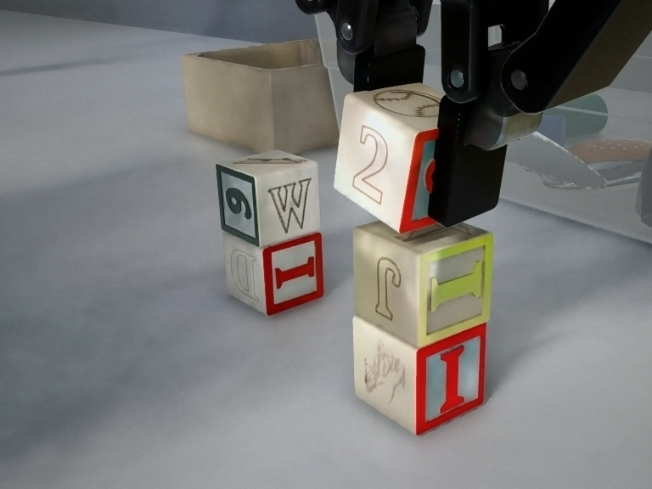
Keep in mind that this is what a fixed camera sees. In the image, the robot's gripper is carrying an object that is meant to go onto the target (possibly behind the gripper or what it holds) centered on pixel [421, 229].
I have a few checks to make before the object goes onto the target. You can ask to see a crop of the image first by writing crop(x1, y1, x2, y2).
crop(190, 10, 510, 330)
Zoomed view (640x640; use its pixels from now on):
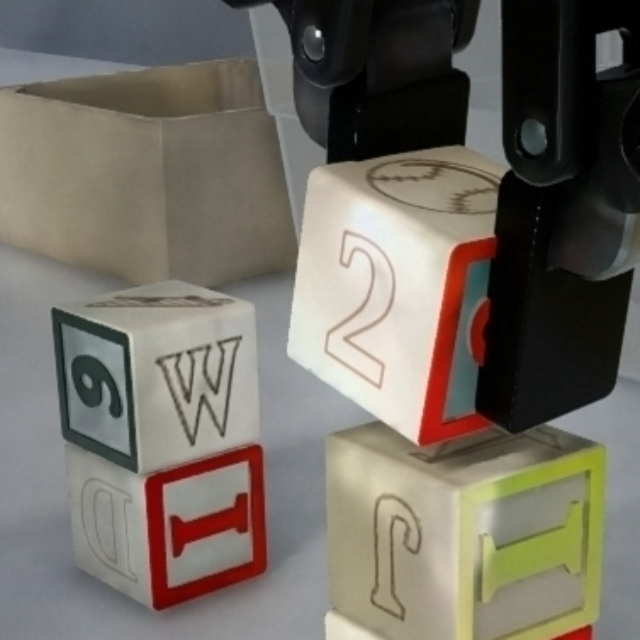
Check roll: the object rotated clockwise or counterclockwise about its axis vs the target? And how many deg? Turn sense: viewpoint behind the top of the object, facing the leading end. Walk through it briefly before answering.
Across its leading end, its midline runs from [360, 340] to [495, 427]
Matched to the target, that would run from [363, 340] to [492, 428]
So it's rolled about 2° counterclockwise
So: Counterclockwise, 2°
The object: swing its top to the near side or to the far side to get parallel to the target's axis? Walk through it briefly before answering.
If it were straight, the object would be seen about 72° from end-on
It's seen about 64° from end-on
Its top leans 72 - 64 = 8° to the near side, so its leading end points to the far side
So: Far side
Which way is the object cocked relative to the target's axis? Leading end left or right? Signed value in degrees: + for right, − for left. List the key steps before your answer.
Leading end at [424, 382]
30 mm back along its center line: [458, 190]
If it were straight, that would be at [424, 179]
The difference has a component of 33.8 px right
At about 7.19 px/mm, that's 33.8 / 7.19 = 4.7 mm
Its top leans asin(4.7 / 30) = 9° that way, so its leading end points left
So: -9
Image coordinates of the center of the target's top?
[463, 437]
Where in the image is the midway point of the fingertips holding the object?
[462, 357]
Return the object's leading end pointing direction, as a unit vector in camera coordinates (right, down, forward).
[-0.11, 0.86, 0.50]
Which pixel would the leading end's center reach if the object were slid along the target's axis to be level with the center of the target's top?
[425, 442]
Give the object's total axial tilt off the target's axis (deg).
13°
